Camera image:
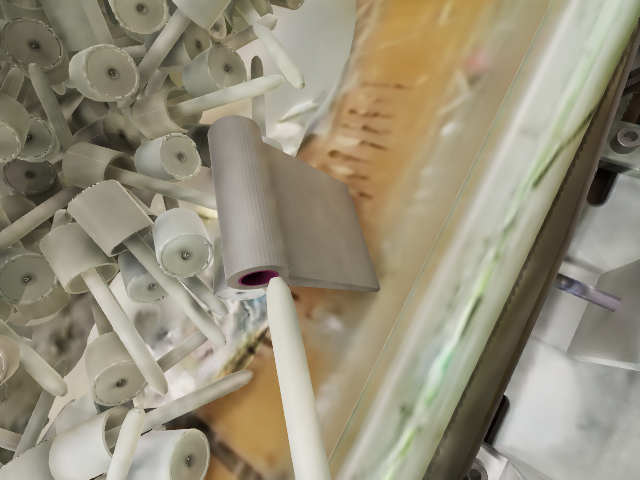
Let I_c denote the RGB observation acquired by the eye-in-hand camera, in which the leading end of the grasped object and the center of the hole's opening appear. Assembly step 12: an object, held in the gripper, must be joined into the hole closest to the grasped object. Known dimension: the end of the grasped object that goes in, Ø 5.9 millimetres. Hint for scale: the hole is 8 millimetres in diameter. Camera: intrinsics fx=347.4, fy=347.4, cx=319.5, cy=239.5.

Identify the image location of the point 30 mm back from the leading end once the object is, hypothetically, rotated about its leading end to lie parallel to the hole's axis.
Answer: x=305, y=435
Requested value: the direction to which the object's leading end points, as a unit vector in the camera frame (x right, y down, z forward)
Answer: [-0.23, -0.89, 0.39]
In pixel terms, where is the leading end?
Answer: x=275, y=277
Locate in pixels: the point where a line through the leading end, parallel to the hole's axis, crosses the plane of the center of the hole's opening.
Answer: x=273, y=265
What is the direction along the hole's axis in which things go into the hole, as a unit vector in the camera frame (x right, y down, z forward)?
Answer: [-0.23, -0.88, 0.41]
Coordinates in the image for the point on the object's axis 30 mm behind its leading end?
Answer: x=305, y=435
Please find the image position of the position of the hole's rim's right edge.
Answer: x=276, y=275
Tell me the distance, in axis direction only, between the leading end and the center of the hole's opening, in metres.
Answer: 0.003 m
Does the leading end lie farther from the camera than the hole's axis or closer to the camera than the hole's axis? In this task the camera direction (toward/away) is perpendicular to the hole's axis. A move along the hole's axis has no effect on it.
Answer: closer
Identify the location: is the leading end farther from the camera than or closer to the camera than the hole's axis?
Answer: closer
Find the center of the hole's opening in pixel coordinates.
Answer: x=258, y=278
